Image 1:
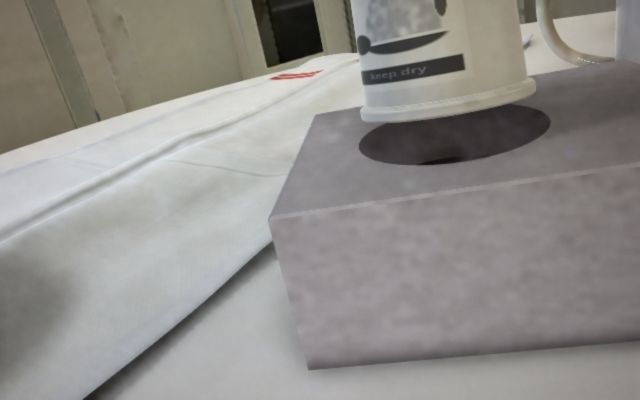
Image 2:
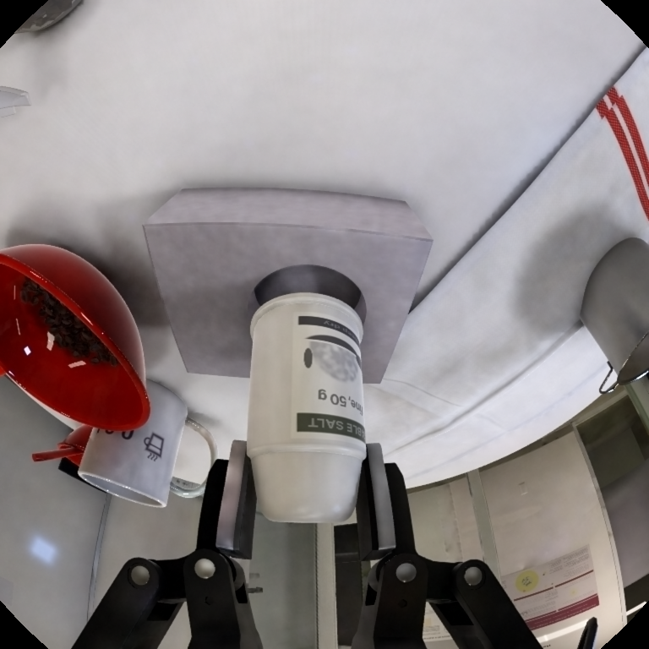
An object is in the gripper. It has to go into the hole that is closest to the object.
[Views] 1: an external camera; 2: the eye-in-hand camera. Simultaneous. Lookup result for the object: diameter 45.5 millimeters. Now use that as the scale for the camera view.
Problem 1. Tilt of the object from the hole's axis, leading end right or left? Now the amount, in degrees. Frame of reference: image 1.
Right, 1 degree
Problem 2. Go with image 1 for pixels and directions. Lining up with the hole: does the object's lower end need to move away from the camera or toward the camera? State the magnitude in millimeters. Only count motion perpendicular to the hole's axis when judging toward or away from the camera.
Toward, 3.1 mm
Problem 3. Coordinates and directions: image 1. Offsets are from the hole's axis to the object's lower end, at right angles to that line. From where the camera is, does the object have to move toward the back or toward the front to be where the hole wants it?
front
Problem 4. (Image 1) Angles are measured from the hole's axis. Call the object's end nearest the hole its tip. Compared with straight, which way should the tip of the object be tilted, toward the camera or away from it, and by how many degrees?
Away from the camera, 8°
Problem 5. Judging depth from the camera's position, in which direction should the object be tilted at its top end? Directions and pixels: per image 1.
Toward the camera's position
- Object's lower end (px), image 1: (445, 105)
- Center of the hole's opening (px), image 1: (449, 130)
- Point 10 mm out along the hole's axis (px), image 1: (445, 94)
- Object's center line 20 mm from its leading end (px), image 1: (435, 28)
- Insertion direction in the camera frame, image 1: [0.20, 0.90, 0.38]
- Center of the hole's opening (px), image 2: (306, 315)
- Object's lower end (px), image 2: (306, 331)
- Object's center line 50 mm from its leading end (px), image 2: (303, 455)
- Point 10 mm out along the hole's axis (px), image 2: (306, 332)
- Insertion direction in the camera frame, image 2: [-0.02, -0.69, 0.73]
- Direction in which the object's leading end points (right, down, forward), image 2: [-0.01, -0.78, 0.63]
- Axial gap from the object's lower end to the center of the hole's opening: 6.3 mm
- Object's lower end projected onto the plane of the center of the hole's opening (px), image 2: (306, 321)
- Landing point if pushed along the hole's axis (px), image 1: (447, 127)
